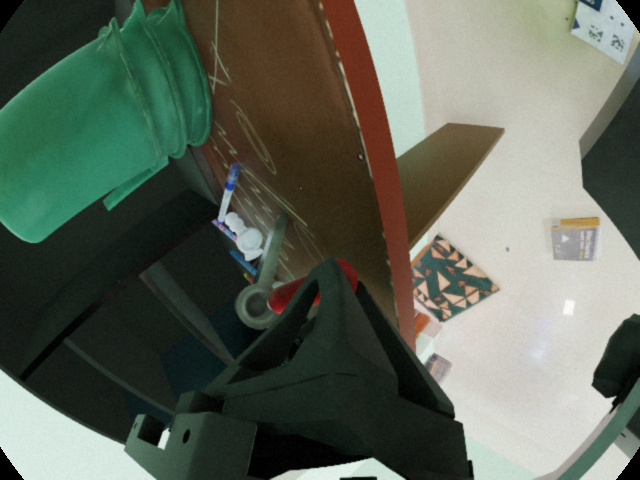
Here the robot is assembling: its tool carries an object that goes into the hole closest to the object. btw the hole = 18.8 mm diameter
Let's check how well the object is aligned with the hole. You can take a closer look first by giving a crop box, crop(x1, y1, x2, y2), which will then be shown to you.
crop(240, 240, 340, 340)
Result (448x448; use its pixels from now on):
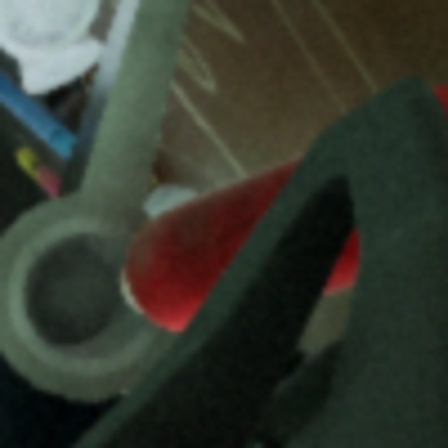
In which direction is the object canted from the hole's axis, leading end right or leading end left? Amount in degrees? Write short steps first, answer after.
Leading end at (144, 284)
10 mm back along its center line: (184, 270)
If it were straight, that would be at (156, 284)
The difference has a component of 28.5 px right
At about 7.14 px/mm, that's 28.5 / 7.14 = 4.0 mm
Its rear end leans asin(4.0 / 10) = 24° that way, so its leading end points left
=> left, 24 degrees
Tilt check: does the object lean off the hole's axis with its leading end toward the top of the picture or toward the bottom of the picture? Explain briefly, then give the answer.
Leading end at (144, 284)
10 mm back along its center line: (184, 270)
If it were straight, that would be at (156, 284)
The difference has a component of 14.6 px toward the top of the picture
At about 7.23 px/mm, that's 14.6 / 7.23 = 2.0 mm
Its rear end leans asin(2.0 / 10) = 12° that way, so its leading end points toward the bottom of the picture
=> down
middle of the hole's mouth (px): (87, 296)
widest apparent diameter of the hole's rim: 128 px
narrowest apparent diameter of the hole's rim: 125 px
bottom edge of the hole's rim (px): (86, 360)
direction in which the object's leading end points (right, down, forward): [-0.68, 0.37, 0.64]
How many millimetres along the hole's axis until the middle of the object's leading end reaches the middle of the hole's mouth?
Can't tell exactly when looking along the axis: about 0 to 18 mm. A look from the side would settle it.
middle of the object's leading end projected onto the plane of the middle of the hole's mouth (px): (139, 284)
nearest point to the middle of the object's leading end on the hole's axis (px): (91, 297)
